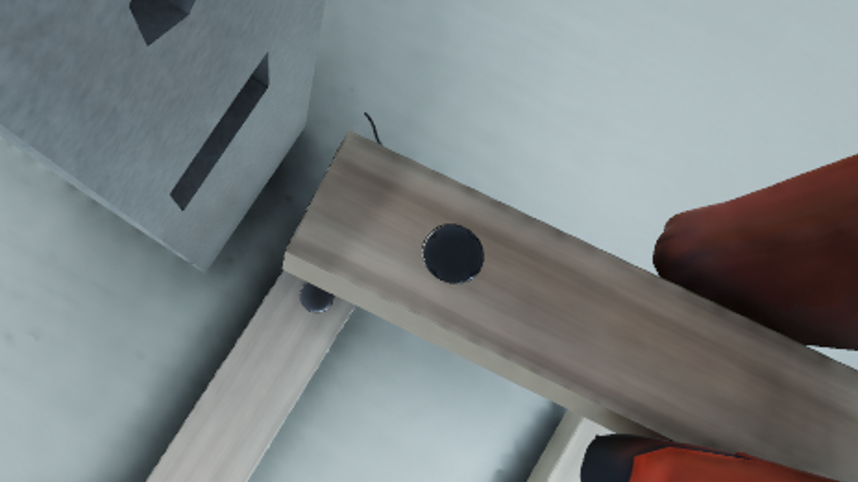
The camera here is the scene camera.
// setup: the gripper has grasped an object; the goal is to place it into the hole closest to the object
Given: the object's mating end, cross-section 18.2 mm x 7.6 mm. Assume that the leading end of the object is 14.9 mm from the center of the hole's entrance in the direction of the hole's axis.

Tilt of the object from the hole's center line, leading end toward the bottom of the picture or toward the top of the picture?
Down
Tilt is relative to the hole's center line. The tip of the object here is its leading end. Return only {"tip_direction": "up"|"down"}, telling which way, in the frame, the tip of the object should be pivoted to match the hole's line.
{"tip_direction": "up"}
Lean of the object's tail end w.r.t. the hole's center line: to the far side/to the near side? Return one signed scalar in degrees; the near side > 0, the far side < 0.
1
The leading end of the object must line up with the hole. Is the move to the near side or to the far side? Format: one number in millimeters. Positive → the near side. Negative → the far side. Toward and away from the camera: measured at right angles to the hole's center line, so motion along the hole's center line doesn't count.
-2.9
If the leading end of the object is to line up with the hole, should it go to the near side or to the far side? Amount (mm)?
2.9 mm to the far side
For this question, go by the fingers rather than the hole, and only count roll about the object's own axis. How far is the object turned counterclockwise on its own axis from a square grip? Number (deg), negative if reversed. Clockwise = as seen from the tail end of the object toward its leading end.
-2
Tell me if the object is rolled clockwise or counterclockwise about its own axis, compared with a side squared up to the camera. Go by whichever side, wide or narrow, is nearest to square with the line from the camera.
Clockwise
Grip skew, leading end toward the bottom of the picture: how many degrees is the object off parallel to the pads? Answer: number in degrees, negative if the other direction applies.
0
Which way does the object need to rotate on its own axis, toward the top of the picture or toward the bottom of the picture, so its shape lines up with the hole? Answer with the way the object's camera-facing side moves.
Down
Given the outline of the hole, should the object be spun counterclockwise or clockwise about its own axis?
Counterclockwise
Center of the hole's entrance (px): [222, 136]
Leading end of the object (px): [314, 200]
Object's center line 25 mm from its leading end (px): [494, 286]
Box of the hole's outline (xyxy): [168, 49, 269, 211]
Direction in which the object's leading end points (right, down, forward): [-0.90, -0.44, 0.05]
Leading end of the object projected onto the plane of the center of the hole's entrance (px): [216, 135]
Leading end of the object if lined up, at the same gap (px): [316, 198]
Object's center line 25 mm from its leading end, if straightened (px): [478, 310]
